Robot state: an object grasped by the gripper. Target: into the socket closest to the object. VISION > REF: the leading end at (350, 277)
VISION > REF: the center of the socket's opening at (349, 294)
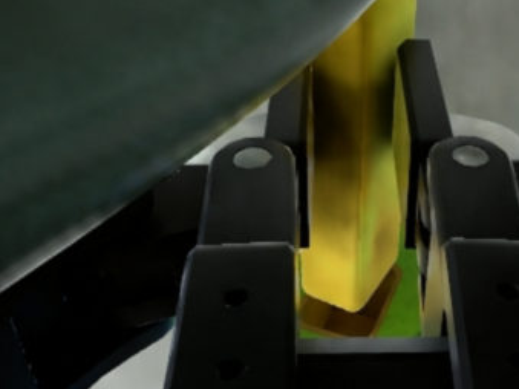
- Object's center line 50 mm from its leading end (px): (355, 89)
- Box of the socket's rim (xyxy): [294, 252, 399, 342]
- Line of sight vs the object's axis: 47°
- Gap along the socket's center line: 8.8 mm
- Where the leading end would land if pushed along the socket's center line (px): (350, 303)
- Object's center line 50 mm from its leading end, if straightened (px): (355, 94)

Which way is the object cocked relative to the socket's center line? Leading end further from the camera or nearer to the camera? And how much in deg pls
Nearer, 2°

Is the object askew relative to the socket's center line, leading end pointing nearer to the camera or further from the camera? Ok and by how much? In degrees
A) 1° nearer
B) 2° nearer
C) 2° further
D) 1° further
B

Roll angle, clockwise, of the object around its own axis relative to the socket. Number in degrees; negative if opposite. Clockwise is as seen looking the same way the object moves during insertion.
8

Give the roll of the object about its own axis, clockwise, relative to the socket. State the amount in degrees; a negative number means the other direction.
8

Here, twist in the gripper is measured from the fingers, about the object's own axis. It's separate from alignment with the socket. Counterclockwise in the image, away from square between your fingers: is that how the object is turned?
No

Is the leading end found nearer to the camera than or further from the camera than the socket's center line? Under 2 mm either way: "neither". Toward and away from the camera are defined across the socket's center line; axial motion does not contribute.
Nearer

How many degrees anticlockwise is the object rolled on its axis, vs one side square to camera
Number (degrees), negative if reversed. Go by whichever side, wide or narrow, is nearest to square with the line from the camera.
-27

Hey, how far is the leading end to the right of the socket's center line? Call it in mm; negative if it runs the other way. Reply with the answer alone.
0.2
